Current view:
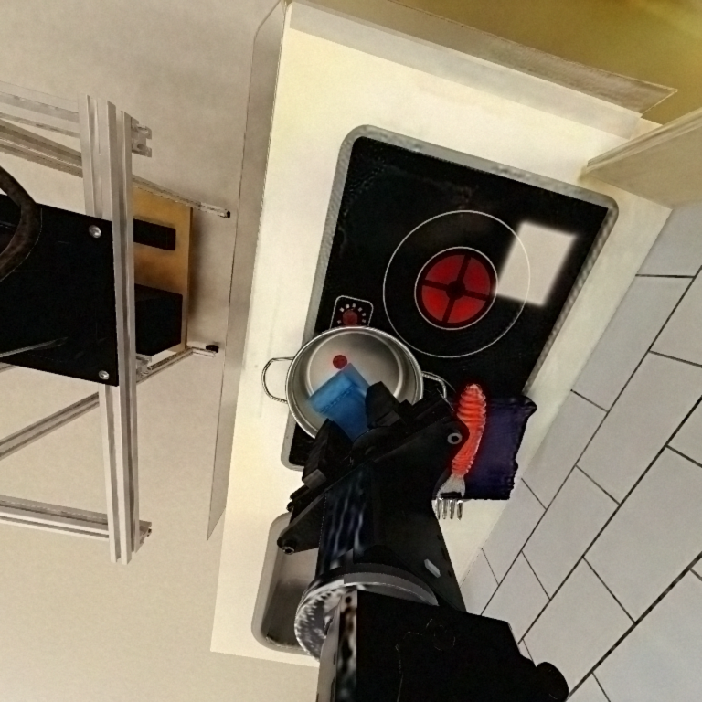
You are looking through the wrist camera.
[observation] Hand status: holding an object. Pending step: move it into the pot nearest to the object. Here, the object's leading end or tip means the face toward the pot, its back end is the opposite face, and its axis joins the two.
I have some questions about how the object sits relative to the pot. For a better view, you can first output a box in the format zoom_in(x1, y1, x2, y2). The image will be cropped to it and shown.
zoom_in(190, 200, 480, 490)
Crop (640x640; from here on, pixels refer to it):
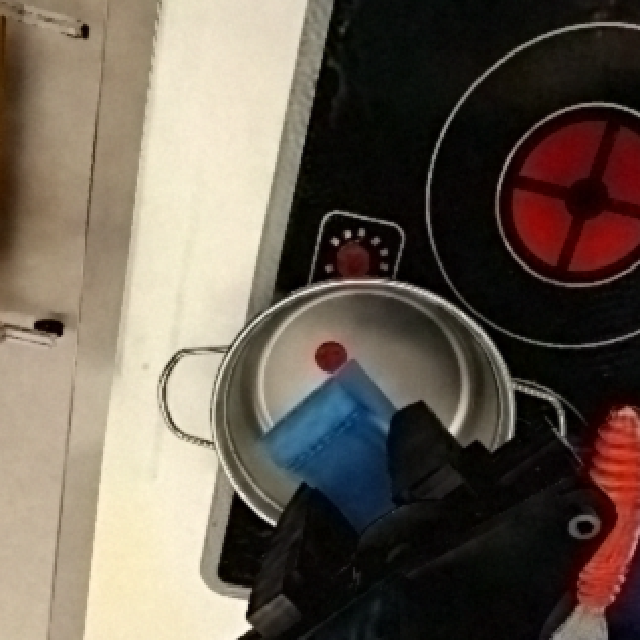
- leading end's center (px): (383, 462)
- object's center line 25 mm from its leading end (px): (372, 495)
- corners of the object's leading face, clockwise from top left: (284, 414), (353, 356), (485, 511), (411, 564)
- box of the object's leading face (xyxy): [284, 356, 485, 564]
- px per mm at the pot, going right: 3.1
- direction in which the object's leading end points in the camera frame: [0.16, -0.14, 0.98]
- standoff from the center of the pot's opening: 12 mm
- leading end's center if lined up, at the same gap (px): (362, 445)
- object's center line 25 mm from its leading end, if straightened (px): (386, 510)
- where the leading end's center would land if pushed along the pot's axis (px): (381, 442)

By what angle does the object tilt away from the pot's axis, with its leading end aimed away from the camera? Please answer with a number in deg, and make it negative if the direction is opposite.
+11

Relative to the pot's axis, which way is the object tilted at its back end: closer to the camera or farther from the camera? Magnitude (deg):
closer, 11°

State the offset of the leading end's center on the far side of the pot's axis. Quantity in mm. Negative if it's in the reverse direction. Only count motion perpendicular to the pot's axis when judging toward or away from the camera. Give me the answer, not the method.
+6

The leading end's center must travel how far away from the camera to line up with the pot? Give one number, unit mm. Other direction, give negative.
-6

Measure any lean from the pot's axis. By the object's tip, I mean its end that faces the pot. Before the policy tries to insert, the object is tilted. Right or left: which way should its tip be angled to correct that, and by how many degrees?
Left, 8 degrees

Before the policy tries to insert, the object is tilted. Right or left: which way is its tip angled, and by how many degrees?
Right, 8 degrees
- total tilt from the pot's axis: 13°
